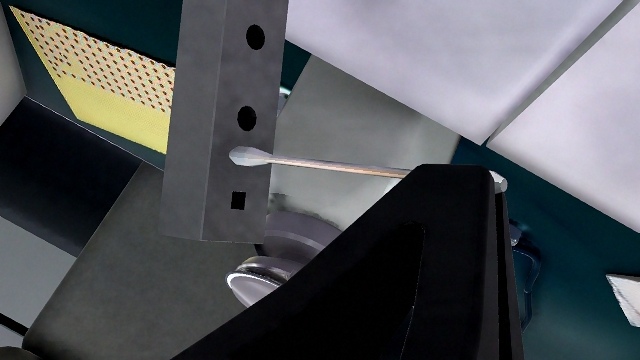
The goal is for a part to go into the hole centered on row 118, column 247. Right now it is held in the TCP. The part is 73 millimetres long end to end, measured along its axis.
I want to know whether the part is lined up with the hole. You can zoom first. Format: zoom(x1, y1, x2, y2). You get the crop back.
zoom(170, 50, 360, 240)
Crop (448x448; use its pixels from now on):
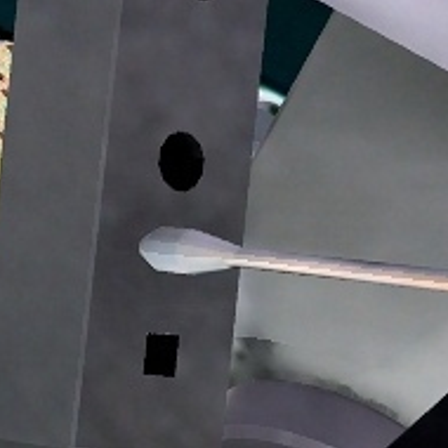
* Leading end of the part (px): x=147, y=247
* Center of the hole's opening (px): x=181, y=161
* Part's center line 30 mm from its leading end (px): x=360, y=270
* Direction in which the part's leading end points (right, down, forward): [-0.71, -0.09, 0.70]
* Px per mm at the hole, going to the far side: 7.2
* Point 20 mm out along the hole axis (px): x=321, y=159
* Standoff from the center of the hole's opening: 2 mm
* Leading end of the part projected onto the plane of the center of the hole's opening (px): x=136, y=246
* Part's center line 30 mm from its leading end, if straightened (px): x=368, y=254
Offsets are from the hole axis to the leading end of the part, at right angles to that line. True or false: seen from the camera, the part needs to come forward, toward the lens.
False
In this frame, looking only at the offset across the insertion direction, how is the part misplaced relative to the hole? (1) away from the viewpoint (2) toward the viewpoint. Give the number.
2
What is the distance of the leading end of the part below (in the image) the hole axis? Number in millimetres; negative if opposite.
9
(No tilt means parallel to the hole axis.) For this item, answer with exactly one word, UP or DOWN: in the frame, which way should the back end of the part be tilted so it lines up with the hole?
UP
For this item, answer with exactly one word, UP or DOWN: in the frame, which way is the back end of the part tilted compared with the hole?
DOWN
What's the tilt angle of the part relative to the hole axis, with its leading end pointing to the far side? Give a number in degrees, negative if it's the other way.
2
